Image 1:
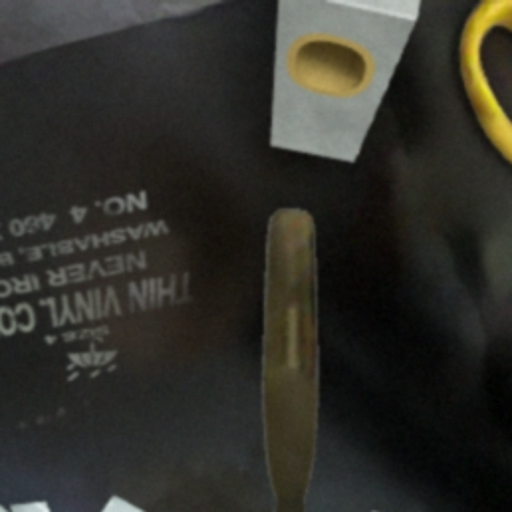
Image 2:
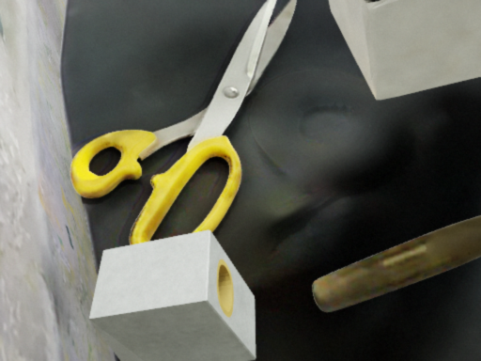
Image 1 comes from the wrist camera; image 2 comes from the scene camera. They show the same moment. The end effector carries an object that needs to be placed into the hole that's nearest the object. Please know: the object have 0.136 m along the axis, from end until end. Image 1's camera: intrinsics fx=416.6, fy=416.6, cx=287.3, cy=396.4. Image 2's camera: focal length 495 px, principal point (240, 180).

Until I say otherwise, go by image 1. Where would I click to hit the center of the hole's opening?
(329, 68)
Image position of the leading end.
(291, 216)
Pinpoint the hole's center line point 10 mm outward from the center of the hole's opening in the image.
(323, 111)
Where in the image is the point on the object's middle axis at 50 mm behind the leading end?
(289, 404)
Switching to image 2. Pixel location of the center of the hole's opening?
(225, 287)
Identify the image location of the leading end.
(316, 298)
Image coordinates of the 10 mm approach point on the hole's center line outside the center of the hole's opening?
(251, 283)
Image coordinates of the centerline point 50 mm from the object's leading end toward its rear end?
(453, 246)
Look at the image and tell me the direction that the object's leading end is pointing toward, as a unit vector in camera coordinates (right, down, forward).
[-0.86, 0.42, 0.29]
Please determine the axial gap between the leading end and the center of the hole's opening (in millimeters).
31 mm
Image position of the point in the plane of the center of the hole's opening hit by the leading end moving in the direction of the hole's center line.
(235, 310)
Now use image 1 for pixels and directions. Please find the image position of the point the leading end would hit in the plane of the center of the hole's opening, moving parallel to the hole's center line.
(309, 99)
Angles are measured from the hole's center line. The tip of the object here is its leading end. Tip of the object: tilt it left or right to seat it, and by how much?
Right by 8°
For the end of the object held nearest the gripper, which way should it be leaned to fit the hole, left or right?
left
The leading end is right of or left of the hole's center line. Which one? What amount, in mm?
left, 4 mm
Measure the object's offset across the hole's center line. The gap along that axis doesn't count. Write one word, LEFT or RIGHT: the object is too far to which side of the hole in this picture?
LEFT
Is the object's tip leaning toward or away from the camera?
It's leaning away from the camera.
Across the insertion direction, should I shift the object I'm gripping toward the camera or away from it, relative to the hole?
I should shift it toward the camera.
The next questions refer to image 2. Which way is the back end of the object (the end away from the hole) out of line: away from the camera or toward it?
Toward it
